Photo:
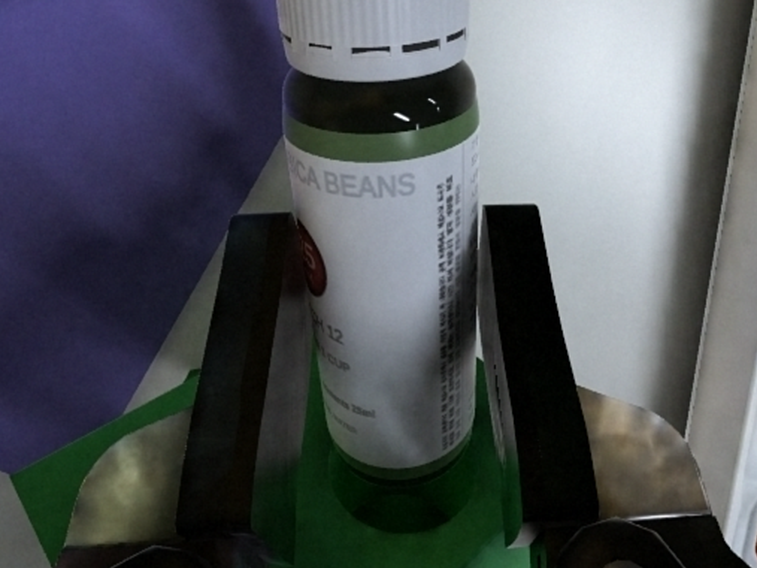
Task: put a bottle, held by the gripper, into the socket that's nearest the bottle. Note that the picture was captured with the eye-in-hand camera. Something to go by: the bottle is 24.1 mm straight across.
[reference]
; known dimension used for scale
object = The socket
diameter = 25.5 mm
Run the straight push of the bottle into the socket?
No. Tilt the bottle's back end 4.9° right and 2.2° towards the camera, pivoting on its leading end. Shift the bottle 0.5 mm right and 1.7 mm towards the camera. Then push it straight in.
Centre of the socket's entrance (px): (404, 460)
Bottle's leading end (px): (402, 433)
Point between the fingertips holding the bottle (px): (391, 247)
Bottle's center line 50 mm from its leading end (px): (385, 168)
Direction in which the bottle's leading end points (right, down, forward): [0.02, 0.87, 0.50]
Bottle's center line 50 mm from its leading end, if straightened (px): (418, 176)
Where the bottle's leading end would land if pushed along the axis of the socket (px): (401, 451)
